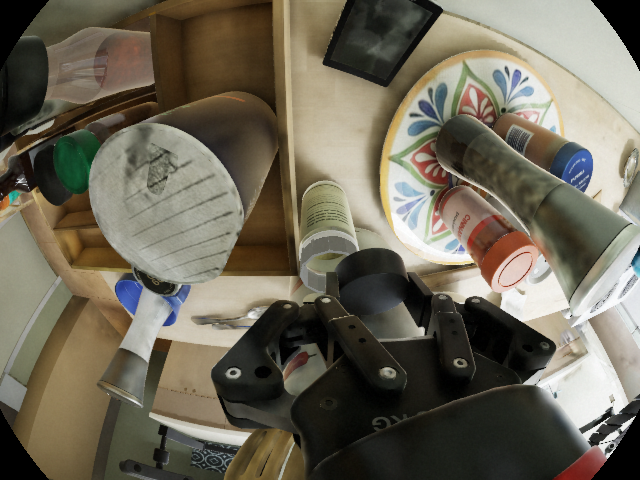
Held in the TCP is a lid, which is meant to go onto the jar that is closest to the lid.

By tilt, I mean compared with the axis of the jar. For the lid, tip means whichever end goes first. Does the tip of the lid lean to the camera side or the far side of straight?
It leans to the camera side, by 5.5°.

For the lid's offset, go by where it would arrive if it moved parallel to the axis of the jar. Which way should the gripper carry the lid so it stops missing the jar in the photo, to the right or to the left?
It should carry it to the left.
